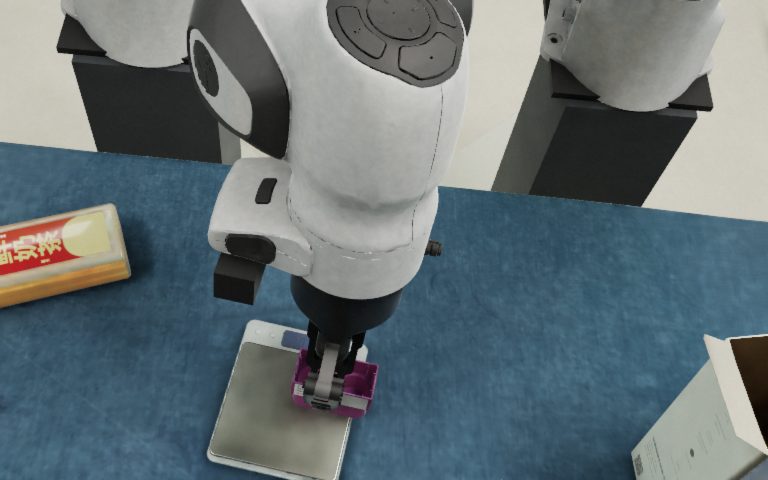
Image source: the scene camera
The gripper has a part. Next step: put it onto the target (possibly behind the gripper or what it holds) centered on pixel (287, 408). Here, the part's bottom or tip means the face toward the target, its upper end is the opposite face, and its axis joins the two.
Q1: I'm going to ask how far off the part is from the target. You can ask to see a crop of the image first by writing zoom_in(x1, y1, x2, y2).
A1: zoom_in(120, 80, 520, 480)
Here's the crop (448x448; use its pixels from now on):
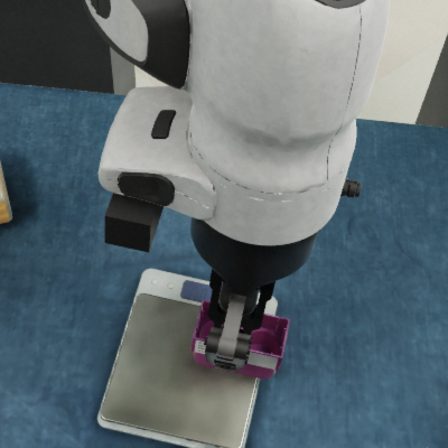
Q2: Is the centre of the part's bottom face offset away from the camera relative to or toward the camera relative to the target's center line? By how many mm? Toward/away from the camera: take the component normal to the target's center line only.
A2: away, 10.0 mm
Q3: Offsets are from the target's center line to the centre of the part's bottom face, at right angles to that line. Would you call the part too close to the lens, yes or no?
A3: No
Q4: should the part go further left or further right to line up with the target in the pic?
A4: further left
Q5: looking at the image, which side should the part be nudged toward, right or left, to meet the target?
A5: left
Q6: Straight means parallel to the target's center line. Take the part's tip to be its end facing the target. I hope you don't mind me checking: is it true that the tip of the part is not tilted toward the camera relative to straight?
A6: No
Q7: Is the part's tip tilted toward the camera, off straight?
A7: Yes.
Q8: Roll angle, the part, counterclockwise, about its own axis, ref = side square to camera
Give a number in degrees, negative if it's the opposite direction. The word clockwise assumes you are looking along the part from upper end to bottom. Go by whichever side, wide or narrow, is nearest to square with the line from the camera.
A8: -0.6
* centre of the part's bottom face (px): [236, 355]
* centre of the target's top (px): [187, 368]
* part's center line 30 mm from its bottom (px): [240, 334]
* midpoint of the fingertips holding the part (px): [233, 335]
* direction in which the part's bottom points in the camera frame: [-0.15, 0.62, 0.77]
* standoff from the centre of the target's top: 5.6 mm
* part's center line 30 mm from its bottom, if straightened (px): [238, 339]
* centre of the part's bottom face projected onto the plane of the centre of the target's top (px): [235, 358]
